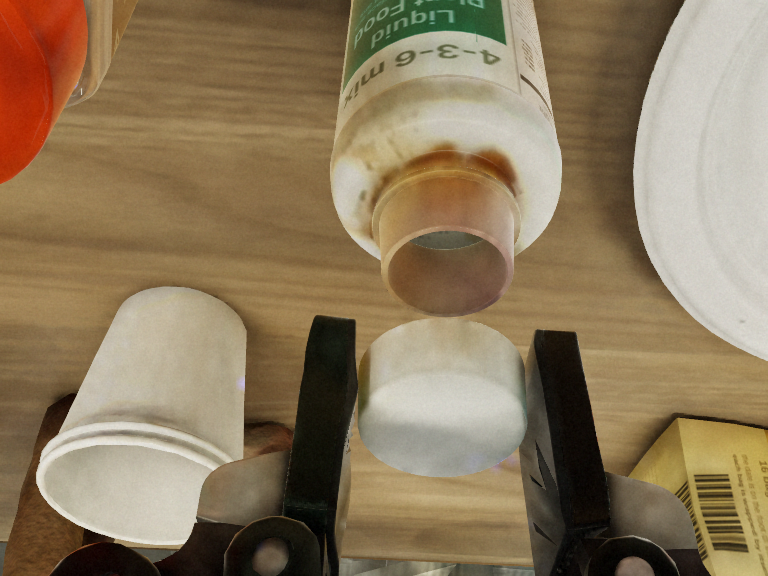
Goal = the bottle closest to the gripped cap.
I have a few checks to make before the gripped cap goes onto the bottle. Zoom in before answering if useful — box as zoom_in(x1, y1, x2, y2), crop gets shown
zoom_in(240, 90, 620, 470)
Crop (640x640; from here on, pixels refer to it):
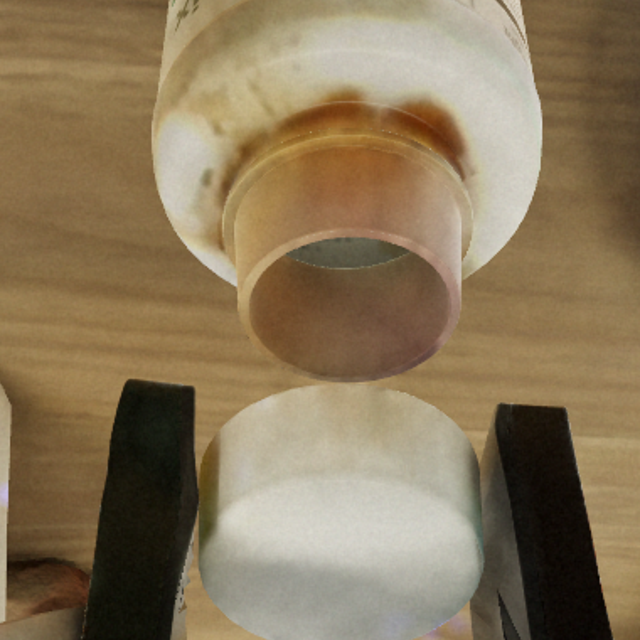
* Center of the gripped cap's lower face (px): (338, 476)
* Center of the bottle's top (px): (349, 311)
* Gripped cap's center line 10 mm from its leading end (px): (340, 559)
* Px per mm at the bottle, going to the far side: 7.0
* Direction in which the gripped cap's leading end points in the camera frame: [0.03, -0.69, 0.72]
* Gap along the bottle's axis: 13.8 mm
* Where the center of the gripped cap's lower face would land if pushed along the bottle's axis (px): (336, 371)

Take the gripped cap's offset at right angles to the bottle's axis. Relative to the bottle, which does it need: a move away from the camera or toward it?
toward

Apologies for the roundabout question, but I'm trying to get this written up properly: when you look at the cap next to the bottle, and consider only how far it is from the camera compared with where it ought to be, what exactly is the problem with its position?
It's too far from the camera

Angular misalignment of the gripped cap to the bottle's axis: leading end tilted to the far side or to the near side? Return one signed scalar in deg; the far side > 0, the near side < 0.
+3
